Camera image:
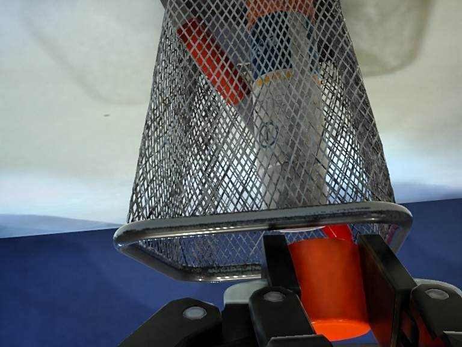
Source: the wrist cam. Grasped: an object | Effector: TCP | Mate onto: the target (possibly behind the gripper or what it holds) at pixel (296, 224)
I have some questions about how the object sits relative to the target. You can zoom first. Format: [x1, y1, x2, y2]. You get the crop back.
[200, 107, 440, 347]
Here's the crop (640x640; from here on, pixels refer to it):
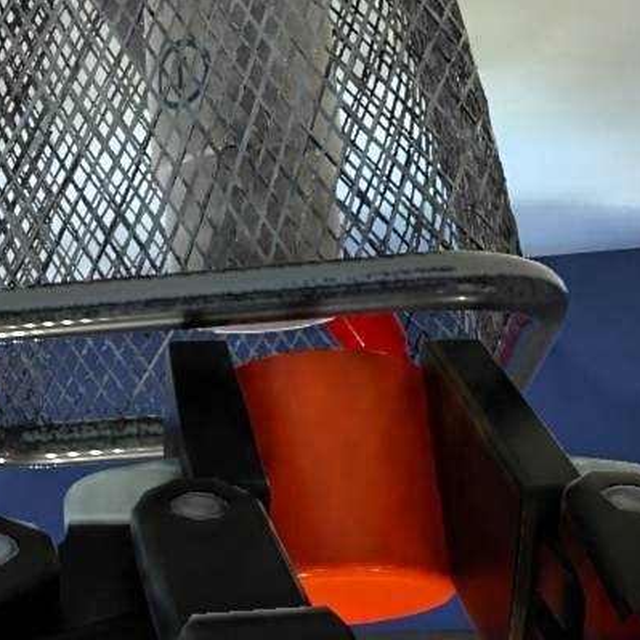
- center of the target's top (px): [259, 313]
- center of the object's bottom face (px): [313, 390]
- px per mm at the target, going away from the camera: 1.8
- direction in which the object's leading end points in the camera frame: [-0.02, -0.87, 0.49]
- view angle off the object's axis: 69.6°
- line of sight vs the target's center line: 76.6°
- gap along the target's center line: 13.2 mm
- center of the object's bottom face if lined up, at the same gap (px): [266, 412]
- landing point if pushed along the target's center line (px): [304, 285]
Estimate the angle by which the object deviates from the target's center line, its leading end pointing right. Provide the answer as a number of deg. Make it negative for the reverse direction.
-0.9
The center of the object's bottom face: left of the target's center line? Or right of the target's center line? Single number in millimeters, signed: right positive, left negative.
6.1
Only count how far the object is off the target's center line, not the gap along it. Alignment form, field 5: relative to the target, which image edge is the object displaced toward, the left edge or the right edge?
Right edge
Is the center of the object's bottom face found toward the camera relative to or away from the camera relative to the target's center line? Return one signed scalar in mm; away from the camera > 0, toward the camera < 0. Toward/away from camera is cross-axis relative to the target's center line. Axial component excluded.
-13.4
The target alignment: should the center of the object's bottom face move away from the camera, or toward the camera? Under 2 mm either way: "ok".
away
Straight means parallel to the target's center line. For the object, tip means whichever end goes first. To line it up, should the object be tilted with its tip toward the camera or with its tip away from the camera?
Tilt it 10.1° with its tip toward the camera.
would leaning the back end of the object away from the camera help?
yes
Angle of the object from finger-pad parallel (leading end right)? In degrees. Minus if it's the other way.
-0.4
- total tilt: 10.2°
